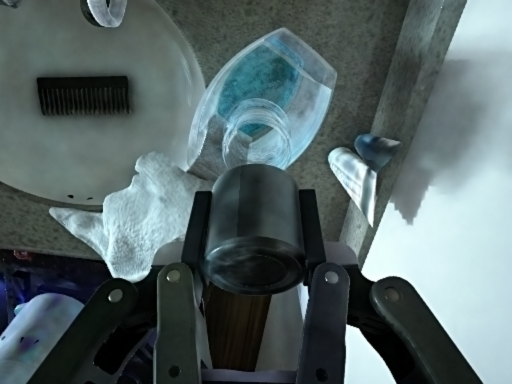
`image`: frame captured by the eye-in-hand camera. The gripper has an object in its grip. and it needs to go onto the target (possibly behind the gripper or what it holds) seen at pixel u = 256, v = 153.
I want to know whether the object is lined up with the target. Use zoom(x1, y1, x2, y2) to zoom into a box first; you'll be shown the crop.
zoom(130, 0, 400, 270)
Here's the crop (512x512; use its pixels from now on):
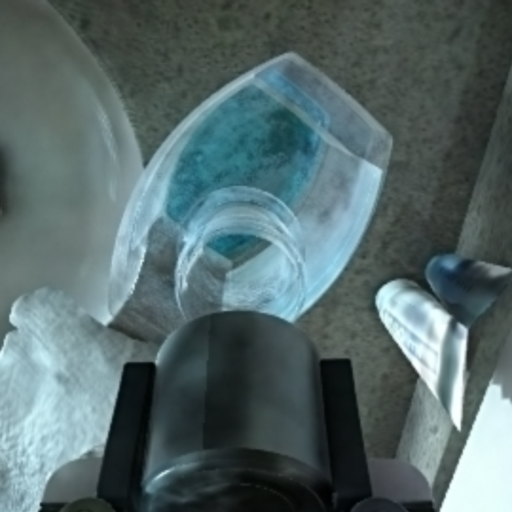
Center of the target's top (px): [240, 291]
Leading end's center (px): [239, 372]
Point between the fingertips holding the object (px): [240, 382]
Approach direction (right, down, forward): [0.01, -0.44, 0.90]
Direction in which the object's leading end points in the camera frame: [0.01, -0.70, 0.71]
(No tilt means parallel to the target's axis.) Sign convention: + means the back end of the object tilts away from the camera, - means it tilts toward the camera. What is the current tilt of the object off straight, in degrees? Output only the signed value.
+19
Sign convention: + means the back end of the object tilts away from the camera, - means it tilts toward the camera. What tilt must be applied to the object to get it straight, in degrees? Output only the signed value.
-19
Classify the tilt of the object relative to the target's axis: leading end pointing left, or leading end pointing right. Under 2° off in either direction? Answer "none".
none
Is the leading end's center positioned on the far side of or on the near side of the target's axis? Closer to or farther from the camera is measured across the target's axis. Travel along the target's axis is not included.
Far side
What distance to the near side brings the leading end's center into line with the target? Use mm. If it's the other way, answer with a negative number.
17.1
